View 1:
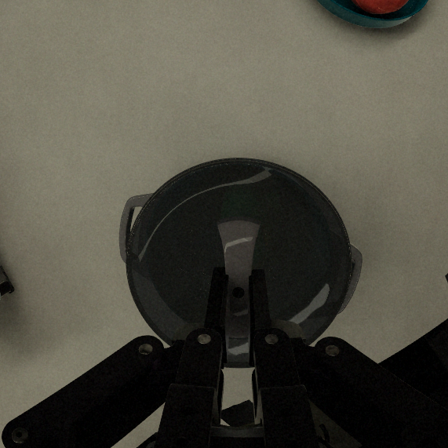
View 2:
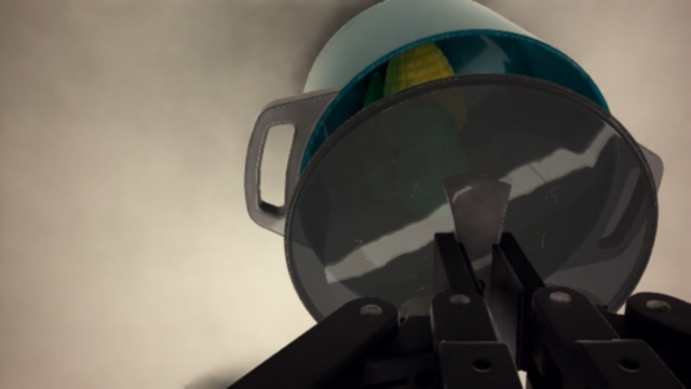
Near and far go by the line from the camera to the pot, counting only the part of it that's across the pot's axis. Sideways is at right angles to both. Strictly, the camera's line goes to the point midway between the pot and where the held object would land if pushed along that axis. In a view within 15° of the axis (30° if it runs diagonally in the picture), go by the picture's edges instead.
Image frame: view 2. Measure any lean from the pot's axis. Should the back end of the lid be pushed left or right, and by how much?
Right, 6°
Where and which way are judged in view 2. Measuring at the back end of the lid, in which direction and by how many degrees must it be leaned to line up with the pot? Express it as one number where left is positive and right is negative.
-6°
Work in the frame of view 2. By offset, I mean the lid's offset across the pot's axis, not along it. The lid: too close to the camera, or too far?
Too far
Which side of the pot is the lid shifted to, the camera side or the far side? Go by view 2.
The far side, 1.0 mm.
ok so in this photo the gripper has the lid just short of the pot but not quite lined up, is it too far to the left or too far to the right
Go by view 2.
too far to the left
